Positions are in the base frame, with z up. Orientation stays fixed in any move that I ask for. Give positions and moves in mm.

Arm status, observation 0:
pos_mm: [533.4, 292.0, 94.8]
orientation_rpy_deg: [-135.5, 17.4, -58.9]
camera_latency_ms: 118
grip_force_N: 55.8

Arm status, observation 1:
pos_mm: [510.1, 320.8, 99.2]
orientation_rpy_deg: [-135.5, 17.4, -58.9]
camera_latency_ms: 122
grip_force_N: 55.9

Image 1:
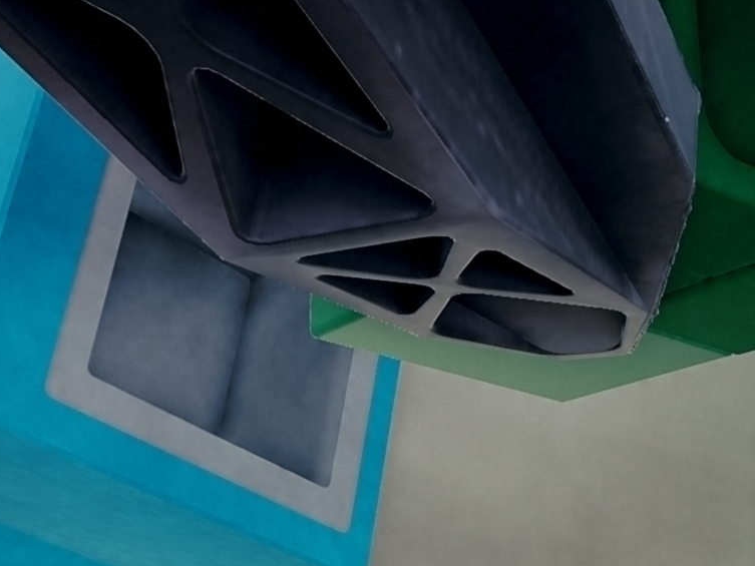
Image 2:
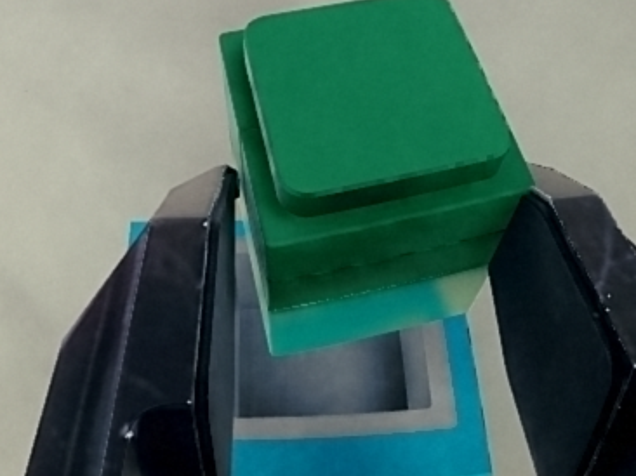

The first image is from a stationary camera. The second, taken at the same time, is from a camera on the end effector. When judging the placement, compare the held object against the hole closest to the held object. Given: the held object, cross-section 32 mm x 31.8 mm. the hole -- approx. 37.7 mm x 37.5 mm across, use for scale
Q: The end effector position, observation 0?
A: [533.4, 292.0, 94.8]
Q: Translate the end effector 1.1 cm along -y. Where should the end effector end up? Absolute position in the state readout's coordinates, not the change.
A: [510.1, 309.8, 99.2]
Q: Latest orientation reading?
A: [-135.5, 17.4, -58.9]
